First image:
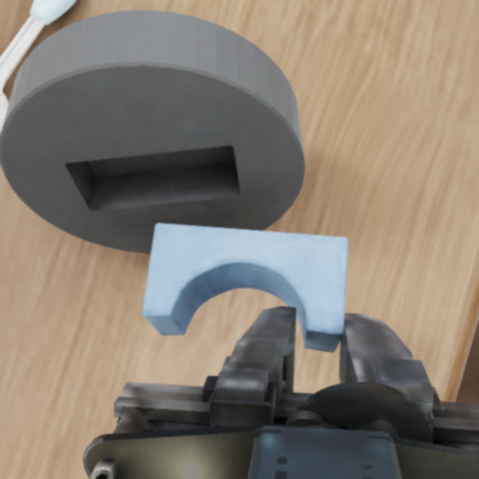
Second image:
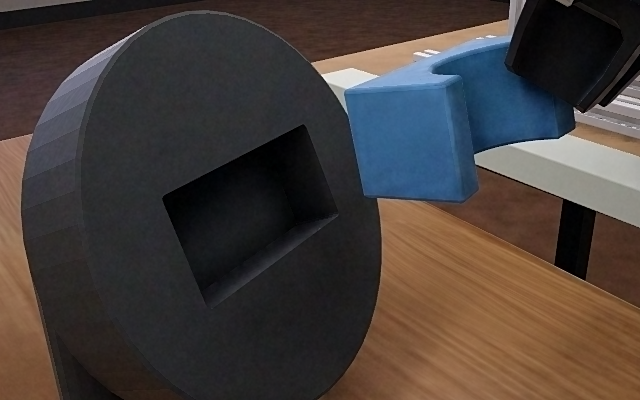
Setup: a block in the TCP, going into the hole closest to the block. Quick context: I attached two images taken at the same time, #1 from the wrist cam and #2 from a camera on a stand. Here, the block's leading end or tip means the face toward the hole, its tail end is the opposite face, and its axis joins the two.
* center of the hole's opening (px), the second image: (261, 207)
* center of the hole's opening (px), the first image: (156, 180)
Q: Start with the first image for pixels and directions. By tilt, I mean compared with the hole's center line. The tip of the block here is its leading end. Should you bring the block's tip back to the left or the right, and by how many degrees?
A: The left, 8°
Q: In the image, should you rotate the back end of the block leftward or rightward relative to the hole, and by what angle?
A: Rightward, 8°
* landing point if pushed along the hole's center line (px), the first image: (248, 159)
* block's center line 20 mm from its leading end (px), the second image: (481, 108)
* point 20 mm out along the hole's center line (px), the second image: (314, 193)
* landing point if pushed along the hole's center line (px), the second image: (322, 144)
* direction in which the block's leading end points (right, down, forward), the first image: [0.13, -0.93, 0.36]
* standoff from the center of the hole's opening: 37.9 mm
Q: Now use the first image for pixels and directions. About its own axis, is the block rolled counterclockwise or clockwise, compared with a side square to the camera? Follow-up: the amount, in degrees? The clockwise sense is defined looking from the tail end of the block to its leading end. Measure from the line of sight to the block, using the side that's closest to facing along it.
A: 8 degrees counterclockwise
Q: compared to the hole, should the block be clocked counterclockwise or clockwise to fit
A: counterclockwise
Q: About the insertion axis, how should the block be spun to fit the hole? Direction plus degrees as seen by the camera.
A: CCW 2°
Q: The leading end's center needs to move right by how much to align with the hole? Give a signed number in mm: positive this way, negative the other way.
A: -35.0
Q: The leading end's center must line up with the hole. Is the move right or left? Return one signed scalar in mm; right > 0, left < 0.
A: -35.0
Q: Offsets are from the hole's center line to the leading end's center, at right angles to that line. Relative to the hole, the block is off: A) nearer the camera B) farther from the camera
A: A
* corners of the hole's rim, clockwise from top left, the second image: (157, 198), (304, 123), (341, 213), (209, 311)
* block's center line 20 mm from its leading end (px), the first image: (244, 302)
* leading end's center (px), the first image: (251, 245)
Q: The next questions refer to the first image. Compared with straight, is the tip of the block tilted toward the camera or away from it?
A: The tip is tilted 12° toward the camera.
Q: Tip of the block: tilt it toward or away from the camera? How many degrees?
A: Away, 12°
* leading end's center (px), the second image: (421, 112)
